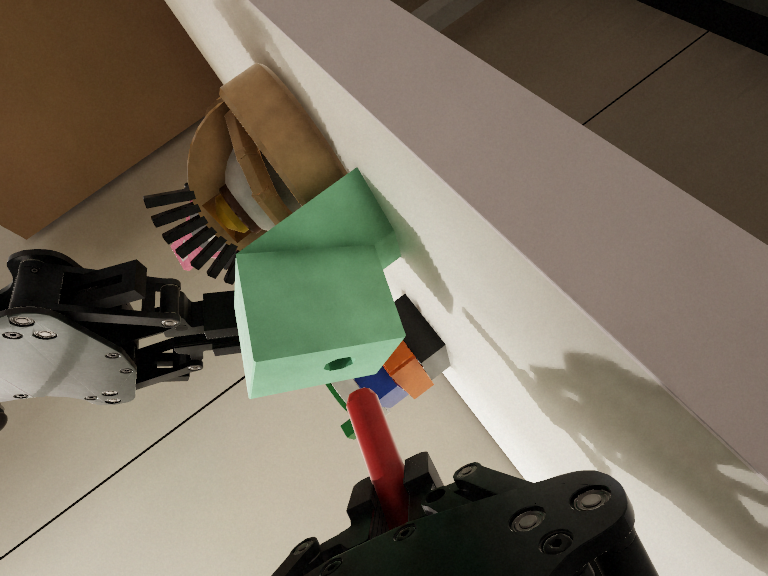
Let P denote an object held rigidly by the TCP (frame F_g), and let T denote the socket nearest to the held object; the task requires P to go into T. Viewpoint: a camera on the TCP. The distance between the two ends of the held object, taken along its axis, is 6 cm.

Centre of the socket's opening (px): (339, 364)
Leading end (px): (358, 392)
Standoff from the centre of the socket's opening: 12.1 mm
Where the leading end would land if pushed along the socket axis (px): (349, 358)
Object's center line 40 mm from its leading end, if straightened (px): (395, 525)
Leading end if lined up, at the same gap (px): (348, 397)

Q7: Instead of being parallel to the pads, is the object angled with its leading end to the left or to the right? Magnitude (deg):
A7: Right, 1°

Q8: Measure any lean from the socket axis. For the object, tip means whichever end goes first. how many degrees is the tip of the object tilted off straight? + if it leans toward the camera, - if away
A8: -4°

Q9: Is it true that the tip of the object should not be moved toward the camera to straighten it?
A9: No

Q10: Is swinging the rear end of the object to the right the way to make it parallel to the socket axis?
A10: No

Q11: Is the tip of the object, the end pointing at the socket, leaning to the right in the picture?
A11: No

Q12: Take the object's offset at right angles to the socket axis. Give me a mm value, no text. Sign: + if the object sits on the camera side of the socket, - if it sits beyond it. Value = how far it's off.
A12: 2.7

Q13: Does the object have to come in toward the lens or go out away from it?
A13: out

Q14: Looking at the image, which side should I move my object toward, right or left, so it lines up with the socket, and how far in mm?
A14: Left, 3.6 mm

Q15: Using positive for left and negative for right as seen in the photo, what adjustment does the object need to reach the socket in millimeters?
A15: +3.6 mm
